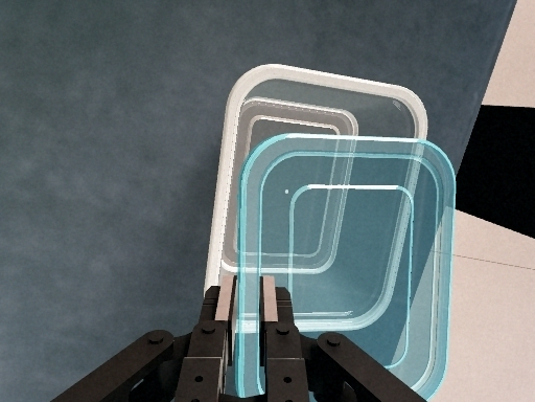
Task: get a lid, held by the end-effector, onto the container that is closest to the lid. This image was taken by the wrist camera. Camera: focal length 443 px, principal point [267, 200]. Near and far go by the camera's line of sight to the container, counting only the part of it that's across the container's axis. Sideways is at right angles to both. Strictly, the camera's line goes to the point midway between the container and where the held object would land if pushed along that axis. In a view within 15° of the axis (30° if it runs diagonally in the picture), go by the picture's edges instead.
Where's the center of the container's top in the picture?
[320, 212]
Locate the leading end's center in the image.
[346, 277]
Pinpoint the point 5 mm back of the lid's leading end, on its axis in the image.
[351, 280]
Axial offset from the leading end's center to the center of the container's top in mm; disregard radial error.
20.6 mm
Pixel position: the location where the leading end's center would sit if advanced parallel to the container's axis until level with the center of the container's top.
[330, 263]
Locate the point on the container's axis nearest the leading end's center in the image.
[337, 222]
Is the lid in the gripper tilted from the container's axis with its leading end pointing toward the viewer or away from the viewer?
away
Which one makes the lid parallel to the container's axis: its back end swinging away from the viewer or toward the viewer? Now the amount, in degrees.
away, 7°
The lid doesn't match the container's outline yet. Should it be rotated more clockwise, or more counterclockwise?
It should be rotated more clockwise.
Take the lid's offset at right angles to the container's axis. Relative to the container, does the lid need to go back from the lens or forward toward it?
Forward toward the lens, 24.7 mm.
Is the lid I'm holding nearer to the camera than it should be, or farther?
It's farther than it should be.
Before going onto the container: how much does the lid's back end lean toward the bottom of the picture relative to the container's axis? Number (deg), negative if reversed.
-7
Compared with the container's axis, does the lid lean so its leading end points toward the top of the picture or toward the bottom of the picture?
down
